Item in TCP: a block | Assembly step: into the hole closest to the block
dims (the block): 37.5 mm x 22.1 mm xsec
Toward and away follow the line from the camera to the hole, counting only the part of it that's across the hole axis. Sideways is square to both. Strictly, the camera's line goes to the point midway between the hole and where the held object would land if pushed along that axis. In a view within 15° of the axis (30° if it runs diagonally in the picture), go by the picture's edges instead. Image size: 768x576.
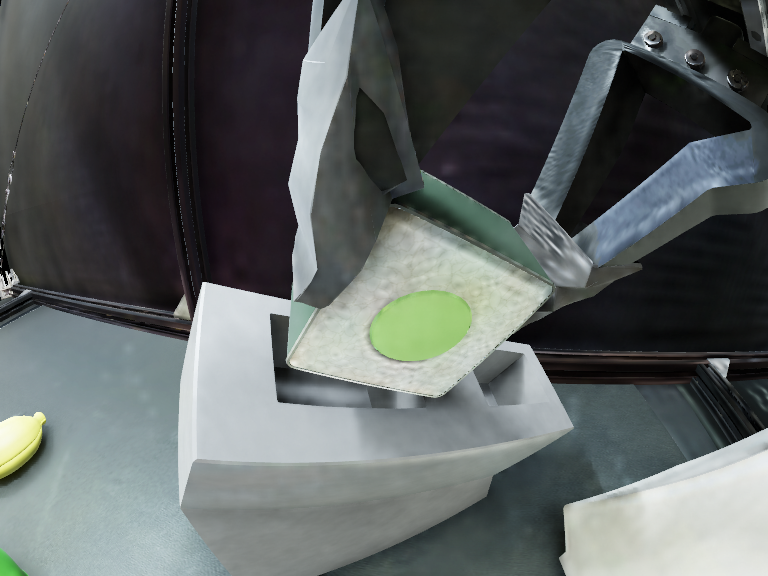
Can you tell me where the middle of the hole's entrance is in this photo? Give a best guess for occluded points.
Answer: [350, 363]
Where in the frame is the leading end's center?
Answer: [364, 346]
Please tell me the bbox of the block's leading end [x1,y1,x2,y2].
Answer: [283, 289, 439, 399]
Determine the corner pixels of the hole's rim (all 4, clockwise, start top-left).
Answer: [269, 312], [401, 335], [427, 408], [277, 403]
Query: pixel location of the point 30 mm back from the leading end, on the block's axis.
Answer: [443, 247]
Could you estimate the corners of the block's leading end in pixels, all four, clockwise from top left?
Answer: [289, 289], [420, 330], [439, 399], [283, 366]
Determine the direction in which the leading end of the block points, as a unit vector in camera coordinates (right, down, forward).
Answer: [-0.51, 0.68, 0.53]
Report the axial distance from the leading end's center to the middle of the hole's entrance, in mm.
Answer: 8.0 mm
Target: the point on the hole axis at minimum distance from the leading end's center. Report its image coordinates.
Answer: [366, 345]
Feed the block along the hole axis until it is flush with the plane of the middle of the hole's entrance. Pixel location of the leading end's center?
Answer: [348, 364]
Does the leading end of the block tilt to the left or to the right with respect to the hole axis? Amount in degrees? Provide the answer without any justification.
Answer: right, 1 degree
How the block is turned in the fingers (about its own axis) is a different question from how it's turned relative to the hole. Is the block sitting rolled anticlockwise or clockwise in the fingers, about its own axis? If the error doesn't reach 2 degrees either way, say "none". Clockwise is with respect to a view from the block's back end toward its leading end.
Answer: clockwise
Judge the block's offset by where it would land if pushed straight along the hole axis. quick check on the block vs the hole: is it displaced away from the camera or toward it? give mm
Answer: toward the camera, 0.8 mm
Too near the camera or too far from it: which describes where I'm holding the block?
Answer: Too near the camera.
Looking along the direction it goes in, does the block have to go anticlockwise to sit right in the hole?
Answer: Yes
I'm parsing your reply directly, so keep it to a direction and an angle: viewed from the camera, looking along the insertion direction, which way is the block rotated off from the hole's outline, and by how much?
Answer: clockwise 9°
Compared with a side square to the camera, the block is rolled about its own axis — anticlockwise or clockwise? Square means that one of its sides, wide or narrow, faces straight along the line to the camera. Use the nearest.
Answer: anticlockwise
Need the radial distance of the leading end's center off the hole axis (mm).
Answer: 0.8 mm
